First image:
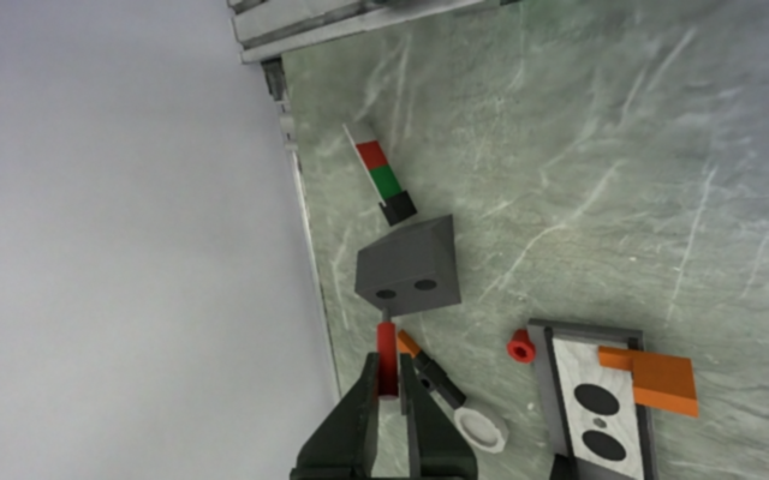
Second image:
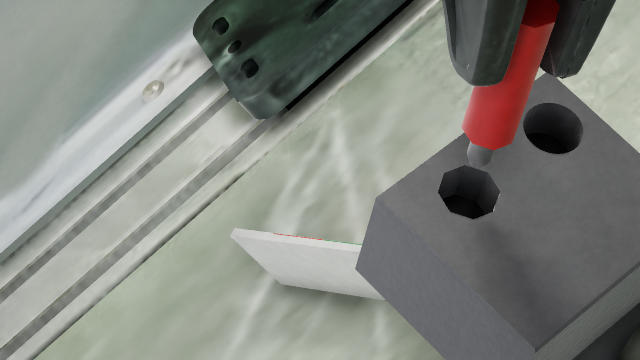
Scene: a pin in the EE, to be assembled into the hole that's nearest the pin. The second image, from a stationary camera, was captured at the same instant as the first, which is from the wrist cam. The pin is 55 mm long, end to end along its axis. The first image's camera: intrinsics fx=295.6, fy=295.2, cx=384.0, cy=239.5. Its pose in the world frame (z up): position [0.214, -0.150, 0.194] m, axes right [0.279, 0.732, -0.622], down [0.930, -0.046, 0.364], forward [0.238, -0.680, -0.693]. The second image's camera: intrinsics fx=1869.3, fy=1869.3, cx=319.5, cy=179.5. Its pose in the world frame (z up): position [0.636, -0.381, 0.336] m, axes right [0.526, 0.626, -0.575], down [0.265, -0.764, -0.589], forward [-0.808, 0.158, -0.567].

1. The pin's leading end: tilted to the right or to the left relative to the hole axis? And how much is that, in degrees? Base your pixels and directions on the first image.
Left, 1°
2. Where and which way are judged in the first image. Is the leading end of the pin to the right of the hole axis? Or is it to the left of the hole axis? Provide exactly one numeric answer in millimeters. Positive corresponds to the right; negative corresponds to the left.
0.2
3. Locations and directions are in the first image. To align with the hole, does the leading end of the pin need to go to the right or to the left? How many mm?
Left, 0.2 mm
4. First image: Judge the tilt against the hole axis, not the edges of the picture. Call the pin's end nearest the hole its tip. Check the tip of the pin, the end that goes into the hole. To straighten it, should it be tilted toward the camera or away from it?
Toward the camera
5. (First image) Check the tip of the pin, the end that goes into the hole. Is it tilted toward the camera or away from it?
Away from it
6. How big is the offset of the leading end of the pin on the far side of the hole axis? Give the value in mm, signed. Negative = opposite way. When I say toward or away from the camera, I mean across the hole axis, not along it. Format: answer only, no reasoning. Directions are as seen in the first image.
-1.5
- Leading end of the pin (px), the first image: (386, 307)
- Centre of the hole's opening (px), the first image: (386, 294)
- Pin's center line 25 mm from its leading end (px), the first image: (386, 344)
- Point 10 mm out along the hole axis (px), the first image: (386, 307)
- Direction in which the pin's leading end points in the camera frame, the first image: [-0.01, -0.76, 0.65]
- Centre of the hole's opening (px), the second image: (469, 192)
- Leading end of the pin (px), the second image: (477, 162)
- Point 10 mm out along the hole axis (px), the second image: (477, 169)
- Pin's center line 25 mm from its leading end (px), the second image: (499, 94)
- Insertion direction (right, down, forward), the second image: [-0.13, 0.53, 0.84]
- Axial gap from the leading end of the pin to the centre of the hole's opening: 10.4 mm
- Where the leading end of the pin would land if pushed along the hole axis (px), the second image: (468, 186)
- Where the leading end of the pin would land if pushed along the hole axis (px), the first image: (386, 293)
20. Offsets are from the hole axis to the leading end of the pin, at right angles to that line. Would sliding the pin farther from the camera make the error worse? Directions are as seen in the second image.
Yes
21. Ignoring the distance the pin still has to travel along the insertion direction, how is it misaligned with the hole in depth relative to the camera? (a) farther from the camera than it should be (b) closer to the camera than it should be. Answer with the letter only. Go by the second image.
a
